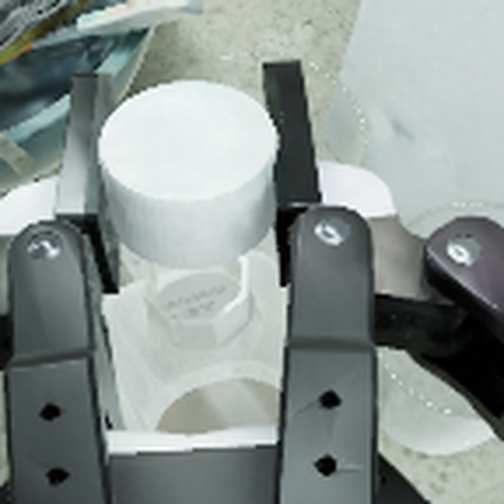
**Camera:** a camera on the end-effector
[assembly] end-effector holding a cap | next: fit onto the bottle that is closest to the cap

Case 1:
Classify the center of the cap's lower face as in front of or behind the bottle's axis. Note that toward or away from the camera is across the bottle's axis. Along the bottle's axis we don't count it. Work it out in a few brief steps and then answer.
Lower end at (193, 204), bottle at (194, 276)
Gap along the axis ≈ 42.9 mm
Pushed straight on, it lands at (209, 300)
Its miss has a component of 25.3 px toward the viewer
Scale that way ≈ 3.98 px/mm
Offset = 25.3 / 3.98 = 6.4 mm
Answer: In front

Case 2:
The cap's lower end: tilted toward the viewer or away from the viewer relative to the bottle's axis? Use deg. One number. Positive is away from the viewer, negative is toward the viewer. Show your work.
If it were straight, the cap would be seen about 31° from end-on
It's seen about 43° from end-on
Its back end leans 43 - 31 = 12° away from the viewer, so its lower end points toward the viewer
Answer: -12

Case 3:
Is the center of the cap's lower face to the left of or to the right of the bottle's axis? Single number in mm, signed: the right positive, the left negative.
2.3

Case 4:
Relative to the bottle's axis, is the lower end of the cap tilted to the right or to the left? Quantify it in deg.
Left, 2°
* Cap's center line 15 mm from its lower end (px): (187, 144)
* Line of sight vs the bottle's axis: 26°
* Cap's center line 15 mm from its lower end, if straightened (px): (186, 158)
